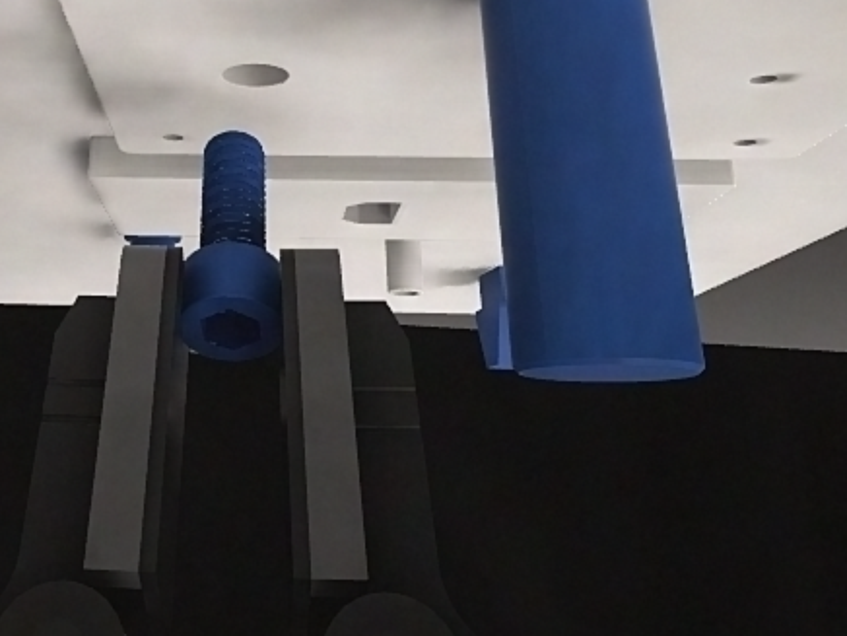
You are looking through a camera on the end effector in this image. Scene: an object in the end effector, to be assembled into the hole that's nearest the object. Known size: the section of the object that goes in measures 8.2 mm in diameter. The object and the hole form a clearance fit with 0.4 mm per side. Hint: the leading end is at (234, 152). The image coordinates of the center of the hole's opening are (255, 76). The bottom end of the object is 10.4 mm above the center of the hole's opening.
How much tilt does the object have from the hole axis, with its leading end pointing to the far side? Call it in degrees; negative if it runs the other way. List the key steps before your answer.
If it were straight, the object would be seen about 74° from end-on
It's seen about 47° from end-on
Its rear end leans 74 - 47 = 27° to the near side, so its leading end points to the far side
Answer: 27
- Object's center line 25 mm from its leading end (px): (231, 307)
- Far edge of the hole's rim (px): (254, 87)
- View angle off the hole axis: 70°
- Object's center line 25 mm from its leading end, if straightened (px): (232, 343)
